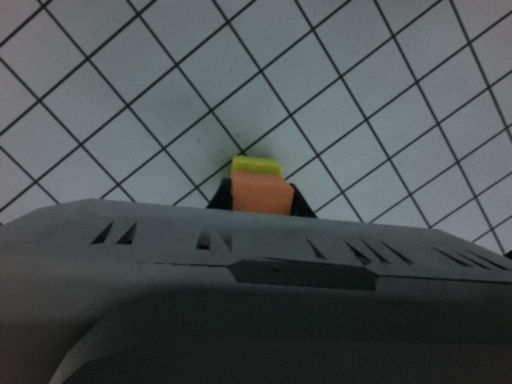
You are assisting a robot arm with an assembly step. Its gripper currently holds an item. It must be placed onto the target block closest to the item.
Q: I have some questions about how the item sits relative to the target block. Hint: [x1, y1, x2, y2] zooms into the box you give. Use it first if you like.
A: [170, 130, 290, 250]
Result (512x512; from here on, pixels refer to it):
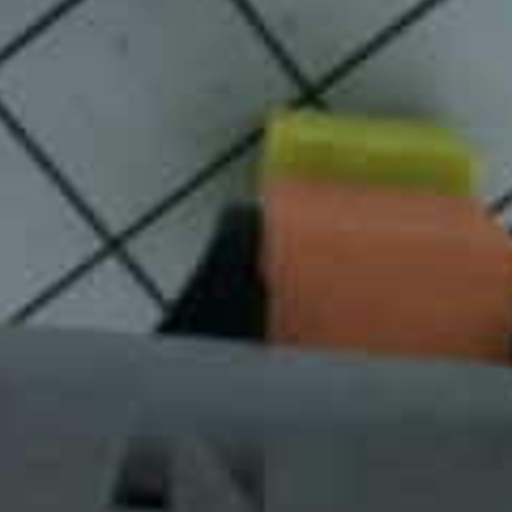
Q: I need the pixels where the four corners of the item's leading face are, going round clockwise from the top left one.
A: [262, 173], [480, 197], [449, 395], [240, 377]
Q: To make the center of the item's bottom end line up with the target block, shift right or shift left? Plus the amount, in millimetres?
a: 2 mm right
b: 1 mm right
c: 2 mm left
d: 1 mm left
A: a
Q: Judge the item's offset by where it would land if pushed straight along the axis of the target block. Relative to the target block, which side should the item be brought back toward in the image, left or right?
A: Right
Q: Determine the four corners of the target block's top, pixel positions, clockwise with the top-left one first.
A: [264, 134], [480, 155], [452, 360], [246, 344]
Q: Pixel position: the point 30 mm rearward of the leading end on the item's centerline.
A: [381, 352]
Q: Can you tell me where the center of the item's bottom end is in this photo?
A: [359, 288]
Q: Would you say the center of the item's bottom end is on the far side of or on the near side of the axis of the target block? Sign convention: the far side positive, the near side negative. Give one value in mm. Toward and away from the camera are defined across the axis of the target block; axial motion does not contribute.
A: 5
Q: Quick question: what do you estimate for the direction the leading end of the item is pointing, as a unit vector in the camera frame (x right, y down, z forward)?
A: [-0.11, -0.27, 0.96]
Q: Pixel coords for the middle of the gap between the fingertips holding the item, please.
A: [374, 266]
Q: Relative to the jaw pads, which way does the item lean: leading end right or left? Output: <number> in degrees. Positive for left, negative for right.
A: -0.1
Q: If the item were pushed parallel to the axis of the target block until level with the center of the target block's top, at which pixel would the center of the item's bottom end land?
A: [357, 282]
